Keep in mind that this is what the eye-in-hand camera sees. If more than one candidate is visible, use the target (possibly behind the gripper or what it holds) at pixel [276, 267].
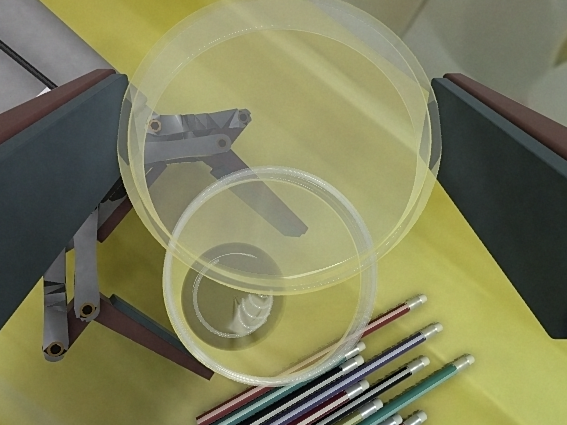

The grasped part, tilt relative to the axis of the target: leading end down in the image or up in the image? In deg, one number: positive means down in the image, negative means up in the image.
-2

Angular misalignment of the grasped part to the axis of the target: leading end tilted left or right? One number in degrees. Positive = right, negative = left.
11

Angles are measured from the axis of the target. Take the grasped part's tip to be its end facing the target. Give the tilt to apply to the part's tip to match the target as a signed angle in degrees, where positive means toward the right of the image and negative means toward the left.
-11°

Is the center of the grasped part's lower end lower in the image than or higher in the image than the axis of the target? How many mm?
Higher, 26.1 mm

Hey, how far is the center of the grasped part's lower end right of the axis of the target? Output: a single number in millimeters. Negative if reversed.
-4.7

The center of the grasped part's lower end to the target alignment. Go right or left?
Right
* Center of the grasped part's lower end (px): [280, 146]
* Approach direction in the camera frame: [-0.19, 0.30, 0.93]
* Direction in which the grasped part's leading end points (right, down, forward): [0.00, 0.28, 0.96]

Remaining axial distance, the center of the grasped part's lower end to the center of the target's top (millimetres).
Unclear when looking along the axis: probably 25 to 39 mm. A look from the side would help.
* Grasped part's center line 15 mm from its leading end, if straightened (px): [292, 120]
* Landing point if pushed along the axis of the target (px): [262, 184]
